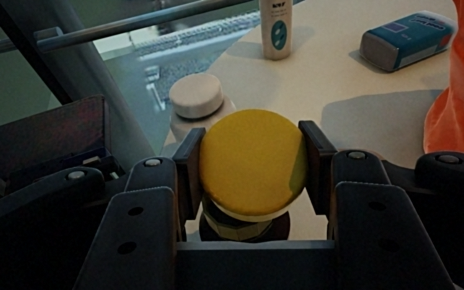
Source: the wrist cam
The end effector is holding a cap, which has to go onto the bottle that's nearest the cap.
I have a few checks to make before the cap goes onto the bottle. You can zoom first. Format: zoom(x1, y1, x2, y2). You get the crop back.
zoom(150, 70, 370, 290)
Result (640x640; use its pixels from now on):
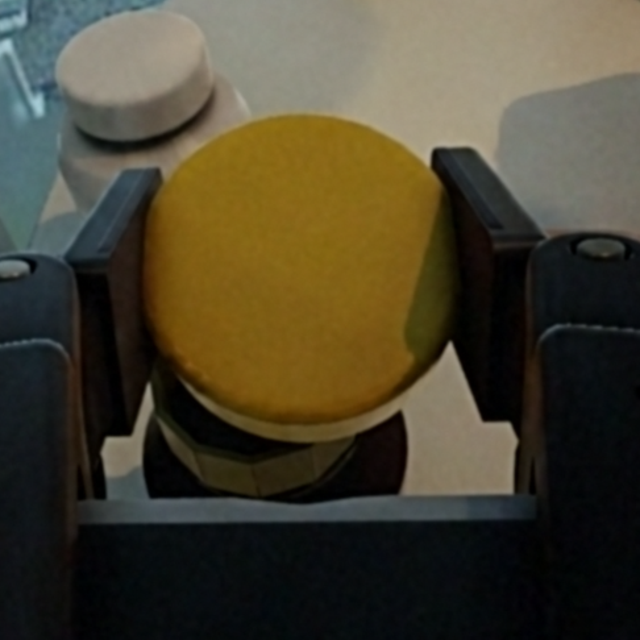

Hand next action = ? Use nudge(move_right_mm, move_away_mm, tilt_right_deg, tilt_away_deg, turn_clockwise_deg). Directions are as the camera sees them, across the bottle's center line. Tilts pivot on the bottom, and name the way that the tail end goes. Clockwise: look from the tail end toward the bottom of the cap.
nudge(-9.4, 4.4, 0, 18, 0)

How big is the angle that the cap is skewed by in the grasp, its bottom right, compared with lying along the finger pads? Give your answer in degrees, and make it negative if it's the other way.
0
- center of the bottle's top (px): (252, 360)
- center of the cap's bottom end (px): (301, 293)
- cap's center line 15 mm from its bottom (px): (298, 255)
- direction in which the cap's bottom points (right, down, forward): [0.09, 0.41, 0.91]
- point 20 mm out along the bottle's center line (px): (234, 289)
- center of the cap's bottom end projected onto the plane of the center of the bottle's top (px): (312, 372)
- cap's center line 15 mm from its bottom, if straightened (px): (291, 225)
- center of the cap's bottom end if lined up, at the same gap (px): (233, 282)
